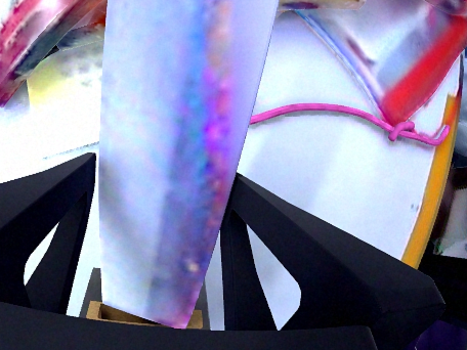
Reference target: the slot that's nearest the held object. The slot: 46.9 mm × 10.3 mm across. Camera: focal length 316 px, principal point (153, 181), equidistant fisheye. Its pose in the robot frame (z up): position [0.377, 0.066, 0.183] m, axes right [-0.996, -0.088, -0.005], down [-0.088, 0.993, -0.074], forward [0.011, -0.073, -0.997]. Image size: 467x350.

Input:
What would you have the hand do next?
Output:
Swing the held object's back end 4° left and 5° away from the camera, pivoting on its leading end. Roll it 14° counterclockwise, as seen from its back end. Move the held object 3.0 mm away from the camera. Then push it straight in.
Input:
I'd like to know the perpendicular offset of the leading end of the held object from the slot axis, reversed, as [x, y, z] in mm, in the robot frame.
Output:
[-0.4, -1.5, -2.6]
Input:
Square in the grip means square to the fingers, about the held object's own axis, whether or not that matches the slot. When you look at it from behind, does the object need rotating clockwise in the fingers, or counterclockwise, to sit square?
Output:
counterclockwise
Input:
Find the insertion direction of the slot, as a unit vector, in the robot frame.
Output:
[0.00, 0.86, -0.50]
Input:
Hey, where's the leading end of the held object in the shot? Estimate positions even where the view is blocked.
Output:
(144, 313)
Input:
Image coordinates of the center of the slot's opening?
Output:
(145, 315)
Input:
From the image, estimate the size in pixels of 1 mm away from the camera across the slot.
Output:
1.5
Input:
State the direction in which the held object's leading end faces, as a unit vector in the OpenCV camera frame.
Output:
[-0.13, 0.84, 0.52]
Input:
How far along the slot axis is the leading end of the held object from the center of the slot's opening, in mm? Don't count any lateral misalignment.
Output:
5.3 mm
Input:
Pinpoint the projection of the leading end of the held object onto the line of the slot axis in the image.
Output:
(145, 309)
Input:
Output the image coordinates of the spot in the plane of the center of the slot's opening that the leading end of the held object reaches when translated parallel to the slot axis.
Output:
(143, 320)
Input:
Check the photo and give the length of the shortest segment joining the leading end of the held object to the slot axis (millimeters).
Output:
3.0 mm
